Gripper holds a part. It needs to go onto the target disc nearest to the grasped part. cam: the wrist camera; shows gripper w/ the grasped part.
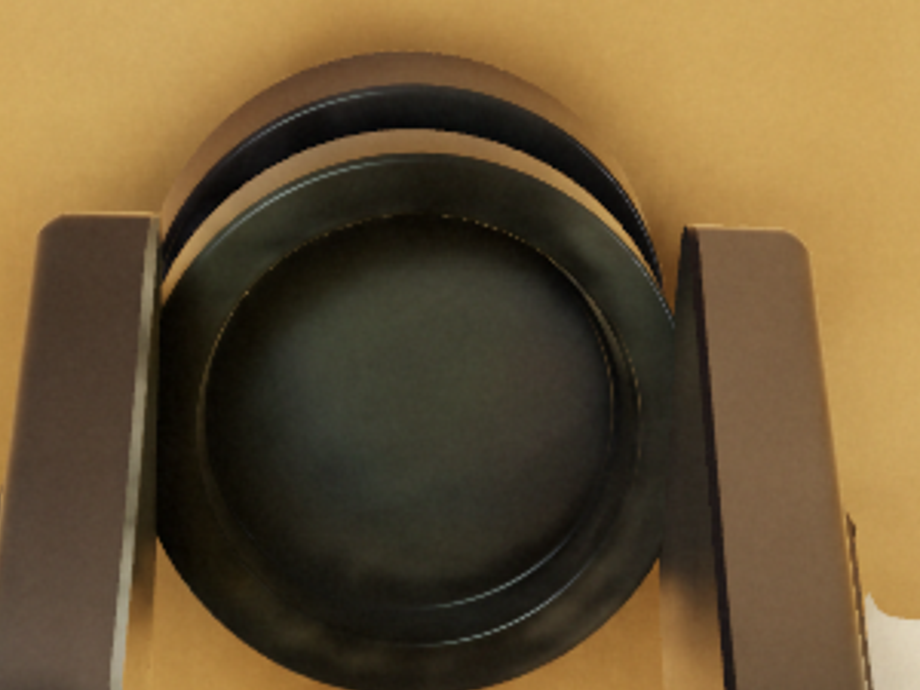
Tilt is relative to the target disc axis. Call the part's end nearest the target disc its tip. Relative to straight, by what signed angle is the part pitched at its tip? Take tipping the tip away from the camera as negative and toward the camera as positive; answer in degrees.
-7.9°
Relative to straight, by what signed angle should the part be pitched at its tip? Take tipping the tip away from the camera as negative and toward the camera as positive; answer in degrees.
+7.9°
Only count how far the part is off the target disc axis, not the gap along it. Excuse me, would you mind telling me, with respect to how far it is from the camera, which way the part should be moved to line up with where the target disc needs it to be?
Nearer the camera
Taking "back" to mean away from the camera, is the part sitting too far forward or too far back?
too far back
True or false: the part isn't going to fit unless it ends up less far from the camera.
True
